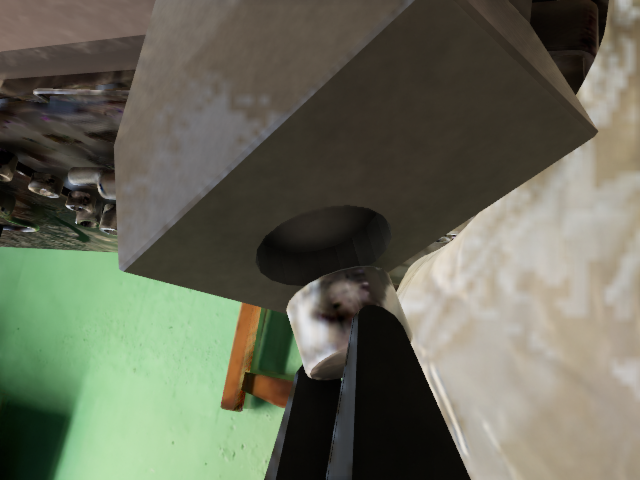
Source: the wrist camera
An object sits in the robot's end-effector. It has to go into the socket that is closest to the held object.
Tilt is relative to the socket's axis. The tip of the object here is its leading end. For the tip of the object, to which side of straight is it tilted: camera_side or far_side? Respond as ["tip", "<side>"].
["tip", "camera_side"]

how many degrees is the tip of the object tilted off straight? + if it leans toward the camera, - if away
+6°

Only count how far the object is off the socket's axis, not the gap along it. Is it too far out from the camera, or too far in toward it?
Too far out from the camera, 6 mm.

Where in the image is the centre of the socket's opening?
(324, 249)

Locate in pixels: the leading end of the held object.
(337, 291)

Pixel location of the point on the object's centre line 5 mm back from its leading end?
(346, 318)

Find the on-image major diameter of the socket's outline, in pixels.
139 px

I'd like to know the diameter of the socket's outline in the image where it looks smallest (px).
74 px

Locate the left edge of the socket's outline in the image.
(256, 267)

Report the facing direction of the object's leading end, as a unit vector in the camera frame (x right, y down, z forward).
[-0.31, -0.84, 0.45]

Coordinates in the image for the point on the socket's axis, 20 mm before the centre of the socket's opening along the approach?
(354, 361)

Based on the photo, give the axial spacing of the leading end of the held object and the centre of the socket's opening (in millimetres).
5 mm

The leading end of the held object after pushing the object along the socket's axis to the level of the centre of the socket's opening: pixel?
(330, 266)

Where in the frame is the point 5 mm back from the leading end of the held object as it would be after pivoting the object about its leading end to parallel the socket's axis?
(344, 317)

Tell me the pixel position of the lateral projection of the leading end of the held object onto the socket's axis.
(331, 274)
